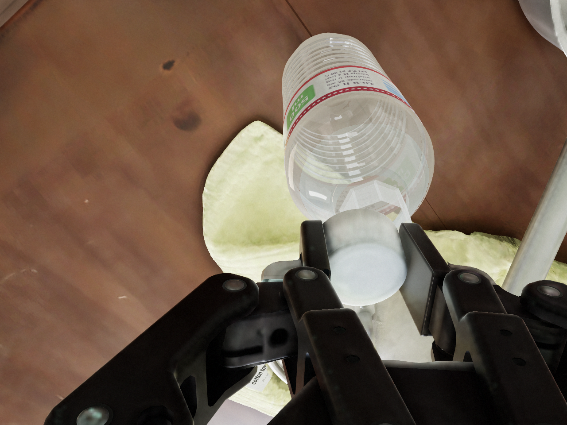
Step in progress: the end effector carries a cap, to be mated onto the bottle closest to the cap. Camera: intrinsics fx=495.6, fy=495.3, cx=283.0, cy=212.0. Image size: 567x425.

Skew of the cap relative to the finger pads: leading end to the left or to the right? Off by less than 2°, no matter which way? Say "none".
none
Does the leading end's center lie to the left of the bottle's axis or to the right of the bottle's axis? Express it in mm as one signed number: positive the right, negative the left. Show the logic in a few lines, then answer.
Leading end at (355, 243), bottle at (378, 227)
Gap along the axis ≈ 3.9 mm
Pushed straight on, it lands at (354, 237)
Its miss has a component of 26.2 px to the left
Scale that way ≈ 2.85 px/mm
Offset = 26.2 / 2.85 = 9.2 mm
Final answer: -9.2
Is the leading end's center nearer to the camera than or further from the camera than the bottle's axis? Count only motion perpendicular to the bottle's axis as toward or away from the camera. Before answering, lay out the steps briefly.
Leading end at (355, 243), bottle at (378, 227)
Gap along the axis ≈ 3.9 mm
Pushed straight on, it lands at (354, 237)
Its miss has a component of 2.7 px further from the camera
Scale that way ≈ 2.34 px/mm
Offset = 2.7 / 2.34 = 1.2 mm
Final answer: further
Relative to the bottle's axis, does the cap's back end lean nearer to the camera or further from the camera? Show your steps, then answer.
If it were straight, the cap would be seen about 35° from end-on
It's seen about 40° from end-on
Its back end leans 40 - 35 = 5° further from the camera, so its leading end points nearer to the camera
Final answer: further
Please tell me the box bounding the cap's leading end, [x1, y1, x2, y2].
[313, 208, 398, 274]
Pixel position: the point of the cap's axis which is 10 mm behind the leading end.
(359, 262)
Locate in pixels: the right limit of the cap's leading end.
(398, 232)
